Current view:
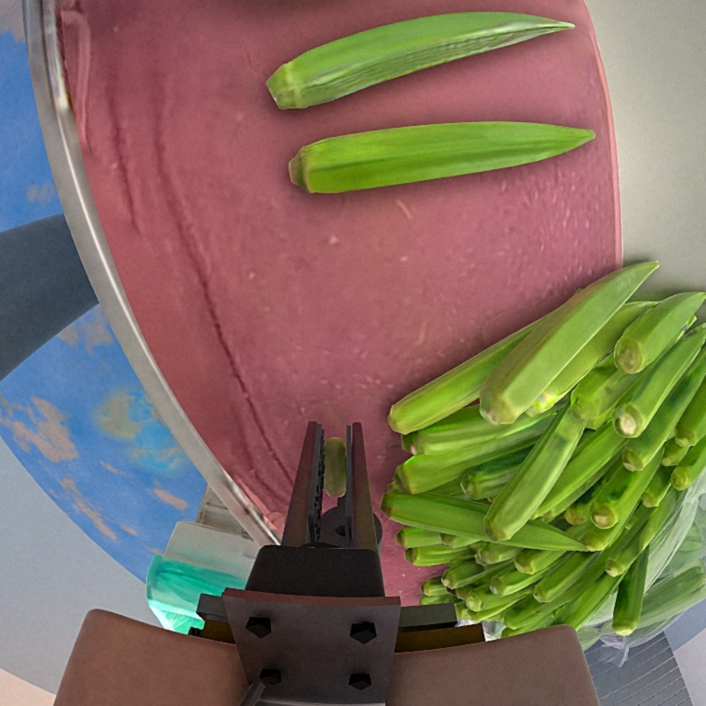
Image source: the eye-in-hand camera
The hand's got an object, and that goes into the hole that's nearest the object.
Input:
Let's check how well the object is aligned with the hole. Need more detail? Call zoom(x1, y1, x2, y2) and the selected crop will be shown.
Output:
zoom(250, 390, 420, 560)
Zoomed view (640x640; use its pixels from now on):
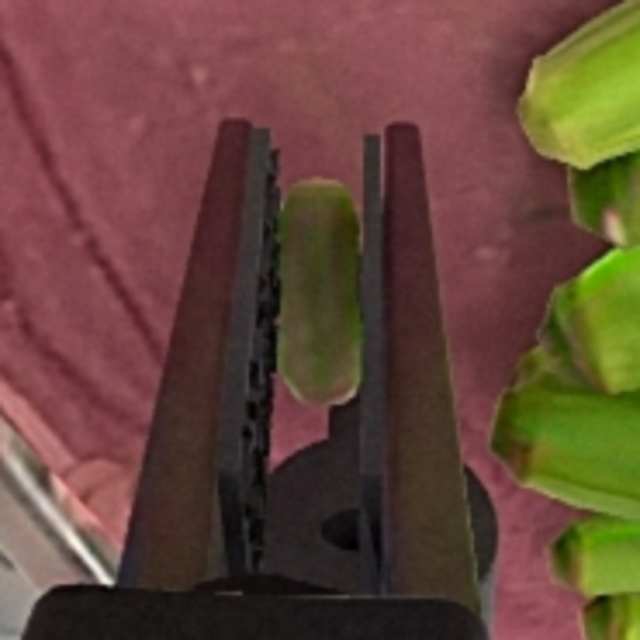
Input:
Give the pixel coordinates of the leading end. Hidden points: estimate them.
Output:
x=324, y=392
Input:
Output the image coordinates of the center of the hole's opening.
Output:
x=369, y=529
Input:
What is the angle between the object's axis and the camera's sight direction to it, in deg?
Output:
51°
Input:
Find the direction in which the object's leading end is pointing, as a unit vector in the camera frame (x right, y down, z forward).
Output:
[0.04, 0.96, 0.28]
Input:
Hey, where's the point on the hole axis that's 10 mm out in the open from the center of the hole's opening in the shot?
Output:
x=367, y=491
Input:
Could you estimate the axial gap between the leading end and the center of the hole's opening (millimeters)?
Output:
23 mm
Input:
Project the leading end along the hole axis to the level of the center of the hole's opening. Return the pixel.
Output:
x=334, y=487
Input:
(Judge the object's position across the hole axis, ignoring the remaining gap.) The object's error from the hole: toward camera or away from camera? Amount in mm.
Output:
Away from camera, 8 mm.
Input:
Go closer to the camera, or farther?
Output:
Closer.
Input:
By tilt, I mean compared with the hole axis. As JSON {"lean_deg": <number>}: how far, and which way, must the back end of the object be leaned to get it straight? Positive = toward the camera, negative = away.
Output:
{"lean_deg": 13}
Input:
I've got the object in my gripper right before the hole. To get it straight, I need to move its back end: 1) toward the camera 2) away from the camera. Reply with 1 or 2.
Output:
1
